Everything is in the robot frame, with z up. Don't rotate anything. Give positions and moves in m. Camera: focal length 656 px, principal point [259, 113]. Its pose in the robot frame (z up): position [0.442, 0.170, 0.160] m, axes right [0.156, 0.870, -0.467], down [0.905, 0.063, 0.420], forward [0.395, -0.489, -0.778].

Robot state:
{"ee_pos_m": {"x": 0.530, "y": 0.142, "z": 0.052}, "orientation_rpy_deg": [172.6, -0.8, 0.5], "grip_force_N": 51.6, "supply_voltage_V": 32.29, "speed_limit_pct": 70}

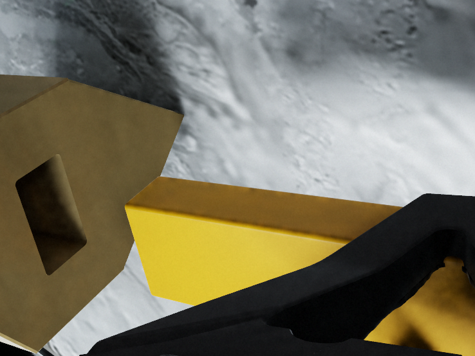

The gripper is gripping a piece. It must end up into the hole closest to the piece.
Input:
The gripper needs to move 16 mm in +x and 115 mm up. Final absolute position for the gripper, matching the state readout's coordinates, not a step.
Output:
{"x": 0.546, "y": 0.142, "z": 0.167}
